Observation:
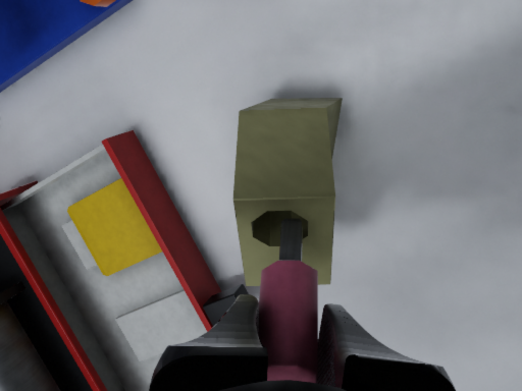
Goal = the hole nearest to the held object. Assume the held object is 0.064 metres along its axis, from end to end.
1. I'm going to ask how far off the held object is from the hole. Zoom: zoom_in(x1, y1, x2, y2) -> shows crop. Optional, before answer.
zoom_in(90, 81, 400, 391)
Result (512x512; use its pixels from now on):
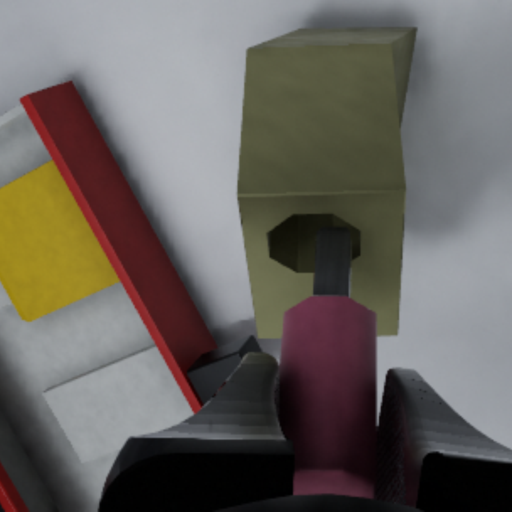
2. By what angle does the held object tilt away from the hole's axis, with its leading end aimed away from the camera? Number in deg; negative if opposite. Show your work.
If it were straight, the held object would be seen about 50° from end-on
It's seen about 51° from end-on
Its rear end leans 51 - 50 = 1° farther from the camera, so its leading end points closer to the camera
=> -1
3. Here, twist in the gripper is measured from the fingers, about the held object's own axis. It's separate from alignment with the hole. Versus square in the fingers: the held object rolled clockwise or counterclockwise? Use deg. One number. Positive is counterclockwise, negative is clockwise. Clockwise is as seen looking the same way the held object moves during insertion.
+7
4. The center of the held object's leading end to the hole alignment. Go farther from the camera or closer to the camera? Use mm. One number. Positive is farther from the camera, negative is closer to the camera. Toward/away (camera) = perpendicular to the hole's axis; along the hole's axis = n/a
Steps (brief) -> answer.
Leading end at (334, 233), hole at (314, 244)
Gap along the axis ≈ 0.2 mm
Pushed straight in, it lands at (334, 233)
Its miss has a component of 10.8 px closer to the camera
Scale that way ≈ 2.66 px/mm
Offset = 10.8 / 2.66 = 4.1 mm
=> +4.1
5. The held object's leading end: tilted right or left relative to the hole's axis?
Right
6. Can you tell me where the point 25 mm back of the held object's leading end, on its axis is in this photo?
(330, 322)
